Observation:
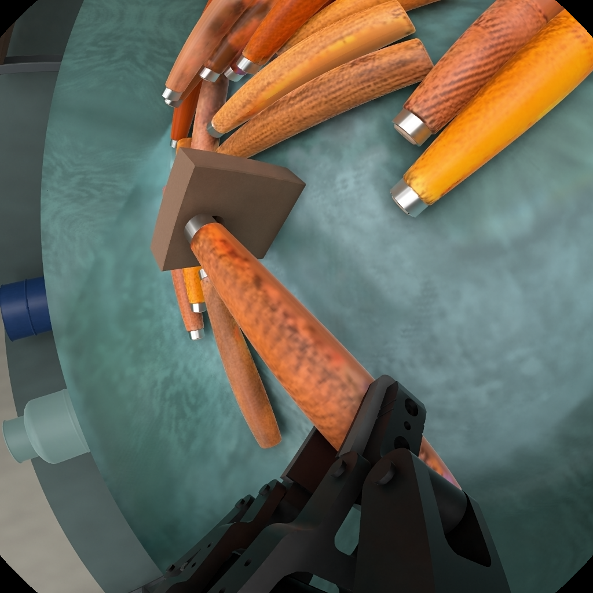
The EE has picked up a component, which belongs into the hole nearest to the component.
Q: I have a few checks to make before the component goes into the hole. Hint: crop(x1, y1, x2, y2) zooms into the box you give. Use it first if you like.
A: crop(130, 180, 280, 330)
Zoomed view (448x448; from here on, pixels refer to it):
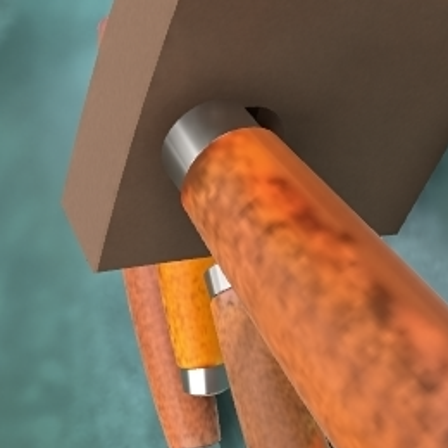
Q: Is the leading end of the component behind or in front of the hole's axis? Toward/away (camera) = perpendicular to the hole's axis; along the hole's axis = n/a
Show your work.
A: Leading end at (201, 134), hole at (238, 149)
Gap along the axis ≈ 1.8 mm
Pushed straight in, it lands at (197, 128)
Its miss has a component of 40.3 px toward the viewer
Scale that way ≈ 3.7 px/mm
Offset = 40.3 / 3.7 = 10.9 mm
Answer: in front
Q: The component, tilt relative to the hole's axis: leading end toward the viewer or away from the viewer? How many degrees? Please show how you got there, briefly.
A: Leading end at (201, 134)
50 mm back along its center line: (364, 340)
If it were straight, that would be at (346, 345)
The difference has a component of 7.4 px away from the viewer
At about 3.03 px/mm, that's 7.4 / 3.03 = 2.4 mm
Its rear end leans asin(2.4 / 50) = 3° that way, so its leading end points toward the viewer
Answer: toward, 3°
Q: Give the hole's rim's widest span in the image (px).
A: 105 px
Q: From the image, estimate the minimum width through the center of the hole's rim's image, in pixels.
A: 68 px
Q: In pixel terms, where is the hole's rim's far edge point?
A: (256, 177)
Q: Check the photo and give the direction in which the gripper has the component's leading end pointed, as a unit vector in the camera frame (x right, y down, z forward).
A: [-0.64, -0.72, 0.28]
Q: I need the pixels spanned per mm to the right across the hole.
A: 5.4
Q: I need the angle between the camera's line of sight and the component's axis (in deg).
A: 49°
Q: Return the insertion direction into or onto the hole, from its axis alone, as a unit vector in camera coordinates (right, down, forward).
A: [-0.60, -0.73, 0.33]
